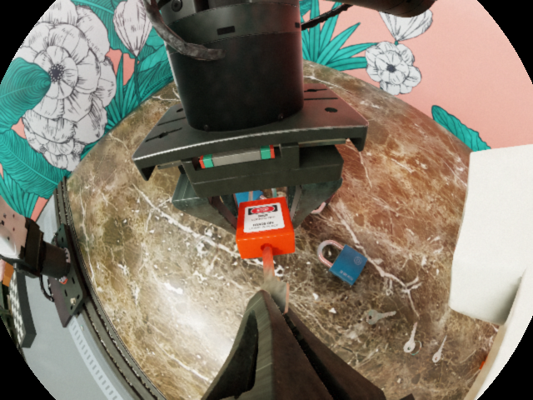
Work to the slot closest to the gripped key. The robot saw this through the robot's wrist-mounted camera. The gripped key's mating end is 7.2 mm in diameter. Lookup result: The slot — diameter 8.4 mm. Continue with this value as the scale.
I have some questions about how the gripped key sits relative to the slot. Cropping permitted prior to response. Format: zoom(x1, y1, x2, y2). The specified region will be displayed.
zoom(200, 220, 300, 320)
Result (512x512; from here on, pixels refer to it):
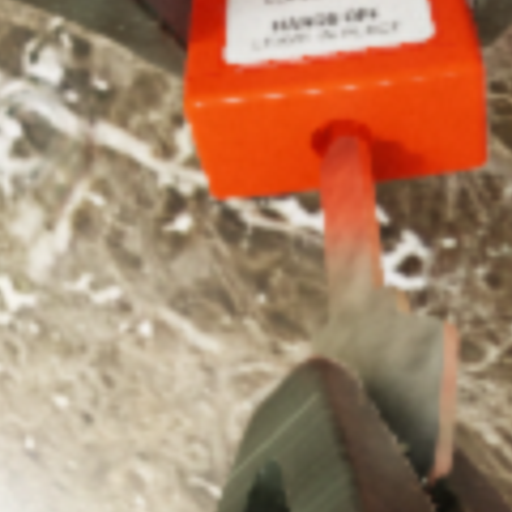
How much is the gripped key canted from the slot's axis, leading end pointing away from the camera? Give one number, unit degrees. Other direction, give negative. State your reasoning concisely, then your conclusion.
If it were straight, the gripped key would be seen about 46° from end-on
It's seen about 40° from end-on
Its tail end leans 46 - 40 = 6° toward the camera, so its leading end points away from the camera
Final answer: 6
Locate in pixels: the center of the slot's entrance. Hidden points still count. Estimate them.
(341, 140)
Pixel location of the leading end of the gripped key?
(342, 143)
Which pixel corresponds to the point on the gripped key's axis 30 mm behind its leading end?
(359, 317)
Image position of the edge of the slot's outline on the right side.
(373, 137)
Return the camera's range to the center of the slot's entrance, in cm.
13.6 cm
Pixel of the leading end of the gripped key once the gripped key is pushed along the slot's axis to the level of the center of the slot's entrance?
(342, 139)
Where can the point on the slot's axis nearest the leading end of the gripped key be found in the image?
(341, 144)
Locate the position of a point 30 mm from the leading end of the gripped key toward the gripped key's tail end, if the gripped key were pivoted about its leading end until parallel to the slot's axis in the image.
(357, 333)
